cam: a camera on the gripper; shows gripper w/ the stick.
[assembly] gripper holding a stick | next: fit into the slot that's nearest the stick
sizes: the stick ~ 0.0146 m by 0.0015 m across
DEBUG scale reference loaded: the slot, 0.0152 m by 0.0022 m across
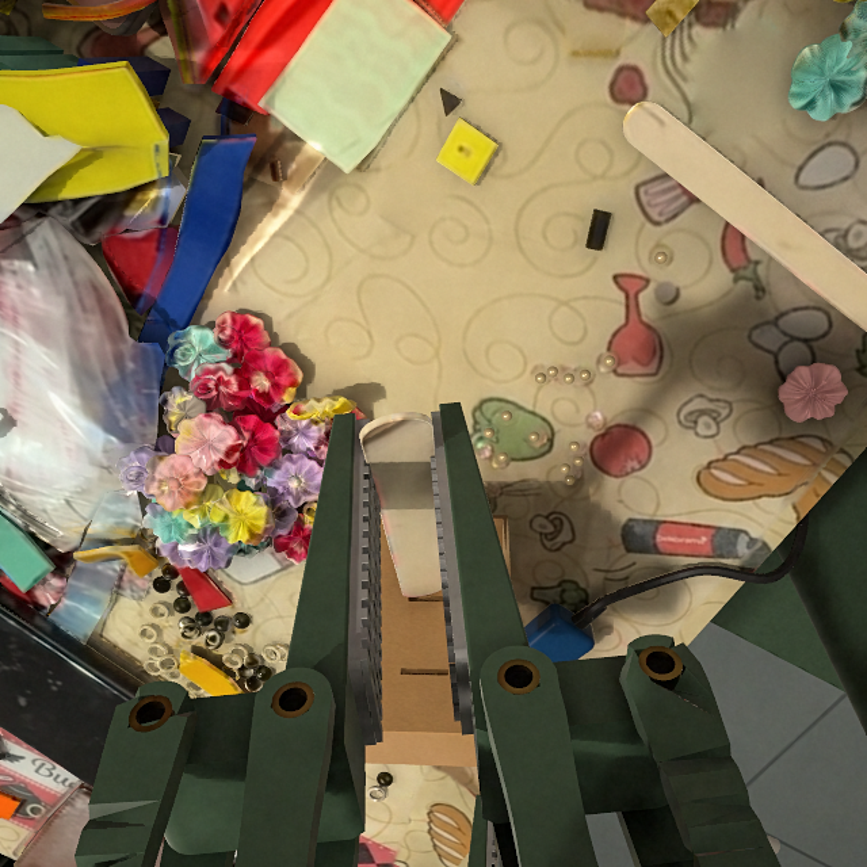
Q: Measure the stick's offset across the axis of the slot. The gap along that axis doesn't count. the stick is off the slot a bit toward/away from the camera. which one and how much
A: away, 2.4 mm

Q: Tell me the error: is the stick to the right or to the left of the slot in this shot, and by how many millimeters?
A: To the left, 1.6 millimeters

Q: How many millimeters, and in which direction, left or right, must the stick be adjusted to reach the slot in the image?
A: 1.6 mm, right

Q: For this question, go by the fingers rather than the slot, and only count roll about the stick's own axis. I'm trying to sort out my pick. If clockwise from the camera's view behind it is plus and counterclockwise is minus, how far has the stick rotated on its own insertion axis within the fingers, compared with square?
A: -7°

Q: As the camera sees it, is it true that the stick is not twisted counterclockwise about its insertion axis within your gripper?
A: No

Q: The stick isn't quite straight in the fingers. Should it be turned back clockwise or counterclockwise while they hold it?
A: It should be turned back clockwise, 7 degrees.

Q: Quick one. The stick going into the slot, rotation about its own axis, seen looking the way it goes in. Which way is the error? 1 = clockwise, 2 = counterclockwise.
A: 2

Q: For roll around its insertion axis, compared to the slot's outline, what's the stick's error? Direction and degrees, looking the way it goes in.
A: Counterclockwise 15°

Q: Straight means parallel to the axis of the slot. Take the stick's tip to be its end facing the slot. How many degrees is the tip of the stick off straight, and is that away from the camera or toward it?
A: 19°, away from the camera

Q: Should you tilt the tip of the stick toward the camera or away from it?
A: toward
